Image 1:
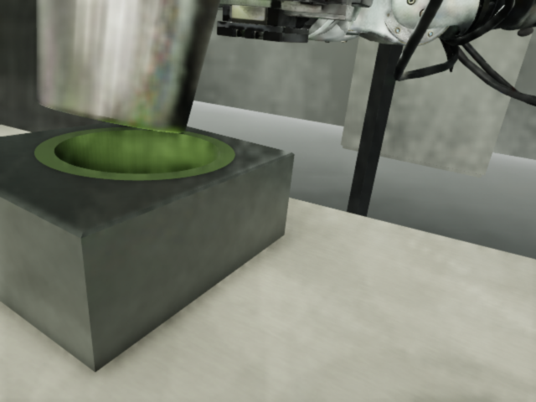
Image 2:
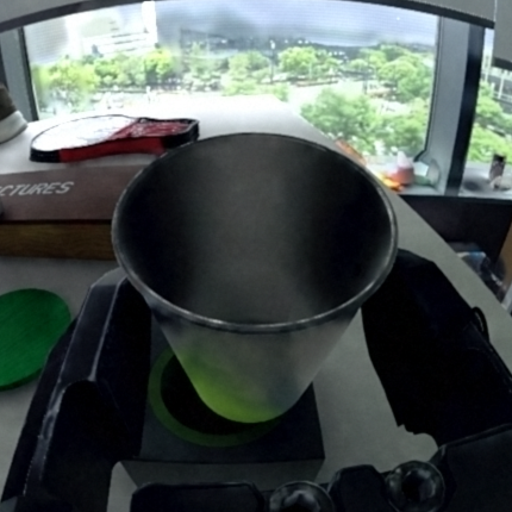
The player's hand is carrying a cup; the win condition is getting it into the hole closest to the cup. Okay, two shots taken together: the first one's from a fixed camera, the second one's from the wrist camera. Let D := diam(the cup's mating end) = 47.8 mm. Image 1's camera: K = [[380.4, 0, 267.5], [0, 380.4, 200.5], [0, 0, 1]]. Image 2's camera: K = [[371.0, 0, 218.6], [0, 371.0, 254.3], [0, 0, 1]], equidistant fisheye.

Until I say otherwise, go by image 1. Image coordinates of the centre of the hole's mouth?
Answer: (142, 148)
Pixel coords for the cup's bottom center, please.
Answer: (116, 118)
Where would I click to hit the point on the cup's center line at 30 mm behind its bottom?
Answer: (129, 21)
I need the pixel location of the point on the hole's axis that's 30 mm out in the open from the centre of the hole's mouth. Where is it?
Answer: (138, 47)
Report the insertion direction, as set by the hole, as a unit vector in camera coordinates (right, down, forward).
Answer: [-0.09, 0.92, 0.38]
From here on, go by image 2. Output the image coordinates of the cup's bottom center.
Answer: (250, 368)
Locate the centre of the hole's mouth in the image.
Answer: (221, 380)
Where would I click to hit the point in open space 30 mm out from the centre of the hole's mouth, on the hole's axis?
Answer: (217, 330)
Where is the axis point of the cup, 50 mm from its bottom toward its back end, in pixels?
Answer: (253, 293)
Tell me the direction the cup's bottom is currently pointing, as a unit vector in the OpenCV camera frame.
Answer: [0.05, 0.66, 0.75]
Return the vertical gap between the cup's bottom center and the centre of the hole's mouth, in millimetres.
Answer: 7 mm
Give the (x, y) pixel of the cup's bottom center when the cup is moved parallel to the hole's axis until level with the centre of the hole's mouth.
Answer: (250, 379)
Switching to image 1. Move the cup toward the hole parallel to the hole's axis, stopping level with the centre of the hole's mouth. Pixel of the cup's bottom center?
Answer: (117, 140)
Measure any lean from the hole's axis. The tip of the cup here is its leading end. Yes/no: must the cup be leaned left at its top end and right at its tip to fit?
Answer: yes
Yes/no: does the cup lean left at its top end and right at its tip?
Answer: no
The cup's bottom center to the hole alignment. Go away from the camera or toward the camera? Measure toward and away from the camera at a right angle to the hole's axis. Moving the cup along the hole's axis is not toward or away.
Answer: Toward
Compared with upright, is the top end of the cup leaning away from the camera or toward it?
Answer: away
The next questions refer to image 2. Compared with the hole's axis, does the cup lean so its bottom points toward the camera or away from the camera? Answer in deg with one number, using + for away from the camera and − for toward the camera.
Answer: 13
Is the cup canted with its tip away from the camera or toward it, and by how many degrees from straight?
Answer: Tip away from the camera, 13°
